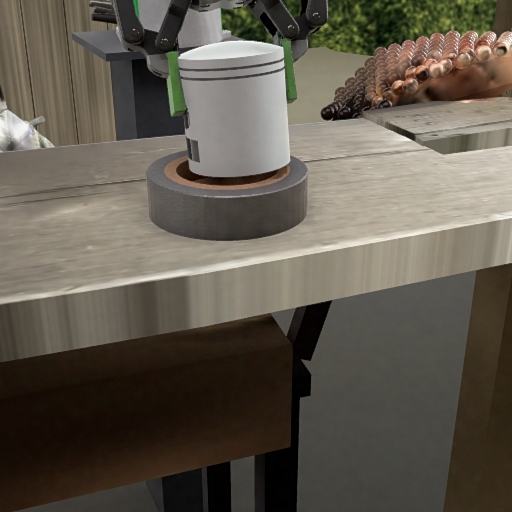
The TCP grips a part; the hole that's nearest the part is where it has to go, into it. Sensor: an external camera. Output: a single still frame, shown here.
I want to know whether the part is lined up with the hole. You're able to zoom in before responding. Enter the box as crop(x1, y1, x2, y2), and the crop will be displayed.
crop(120, 0, 360, 240)
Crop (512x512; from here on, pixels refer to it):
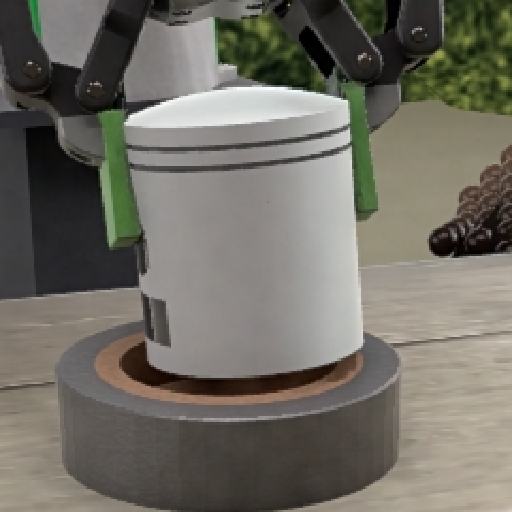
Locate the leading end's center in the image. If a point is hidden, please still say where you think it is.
(255, 348)
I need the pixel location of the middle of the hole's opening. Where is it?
(229, 359)
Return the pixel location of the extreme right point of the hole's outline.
(338, 358)
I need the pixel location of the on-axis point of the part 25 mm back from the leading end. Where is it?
(248, 270)
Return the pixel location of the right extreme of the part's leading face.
(362, 338)
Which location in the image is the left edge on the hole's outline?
(119, 361)
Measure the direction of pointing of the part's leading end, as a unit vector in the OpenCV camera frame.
[0.08, 0.93, 0.36]
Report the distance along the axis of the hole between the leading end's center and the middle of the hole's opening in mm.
3 mm
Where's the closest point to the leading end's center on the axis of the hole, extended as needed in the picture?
(228, 349)
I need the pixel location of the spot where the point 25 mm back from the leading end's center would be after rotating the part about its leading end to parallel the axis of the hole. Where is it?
(254, 271)
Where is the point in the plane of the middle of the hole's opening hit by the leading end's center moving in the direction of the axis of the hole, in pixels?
(255, 358)
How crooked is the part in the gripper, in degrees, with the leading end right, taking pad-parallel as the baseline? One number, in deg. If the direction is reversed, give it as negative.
0.0
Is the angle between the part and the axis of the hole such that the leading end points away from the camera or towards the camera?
Towards
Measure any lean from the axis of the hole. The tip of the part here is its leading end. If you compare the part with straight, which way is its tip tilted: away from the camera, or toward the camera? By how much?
Toward the camera, 3.6 degrees
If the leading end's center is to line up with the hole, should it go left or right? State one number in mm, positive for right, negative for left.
-9
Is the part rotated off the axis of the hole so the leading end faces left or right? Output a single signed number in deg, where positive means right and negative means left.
+4.4
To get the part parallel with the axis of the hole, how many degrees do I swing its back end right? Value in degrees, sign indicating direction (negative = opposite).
+4.4
